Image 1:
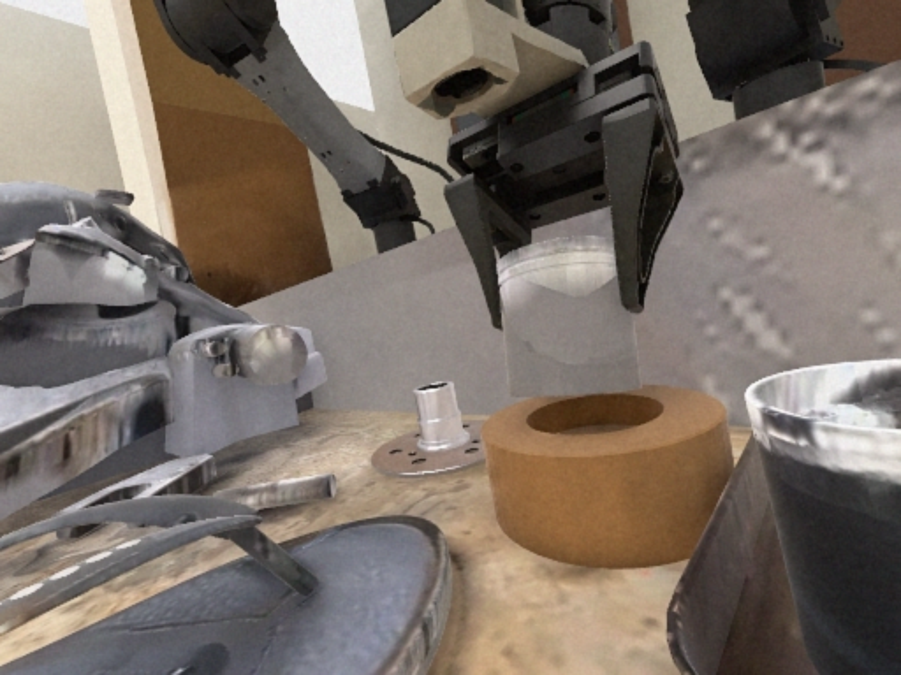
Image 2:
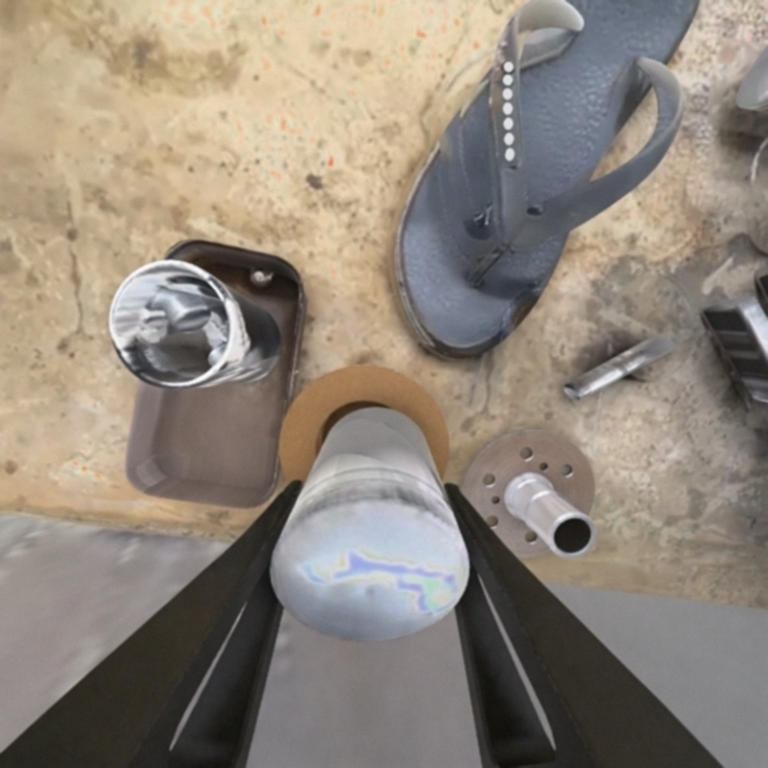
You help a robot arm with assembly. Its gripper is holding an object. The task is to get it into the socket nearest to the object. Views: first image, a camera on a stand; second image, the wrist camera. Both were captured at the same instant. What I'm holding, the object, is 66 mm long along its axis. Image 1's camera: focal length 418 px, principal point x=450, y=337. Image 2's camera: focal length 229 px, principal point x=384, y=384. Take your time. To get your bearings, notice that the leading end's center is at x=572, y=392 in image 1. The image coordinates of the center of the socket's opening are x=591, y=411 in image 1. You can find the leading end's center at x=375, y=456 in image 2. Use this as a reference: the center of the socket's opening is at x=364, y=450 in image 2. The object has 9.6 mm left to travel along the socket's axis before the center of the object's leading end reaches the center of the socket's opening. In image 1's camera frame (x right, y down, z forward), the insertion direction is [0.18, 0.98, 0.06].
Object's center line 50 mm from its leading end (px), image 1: x=561, y=284
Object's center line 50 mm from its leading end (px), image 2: x=374, y=544
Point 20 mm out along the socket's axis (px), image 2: x=362, y=466
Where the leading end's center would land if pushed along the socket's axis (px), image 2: x=376, y=449
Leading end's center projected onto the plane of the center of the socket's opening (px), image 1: x=576, y=412
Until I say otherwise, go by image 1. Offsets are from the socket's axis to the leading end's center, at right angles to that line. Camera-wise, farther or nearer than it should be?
Farther
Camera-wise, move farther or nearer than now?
Nearer
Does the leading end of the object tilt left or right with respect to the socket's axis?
Left
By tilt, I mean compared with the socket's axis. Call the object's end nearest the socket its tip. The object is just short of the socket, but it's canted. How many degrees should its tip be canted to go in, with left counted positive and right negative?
-3°
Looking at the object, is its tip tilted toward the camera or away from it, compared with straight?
toward
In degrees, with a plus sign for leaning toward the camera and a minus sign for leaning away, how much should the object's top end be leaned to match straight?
+11°
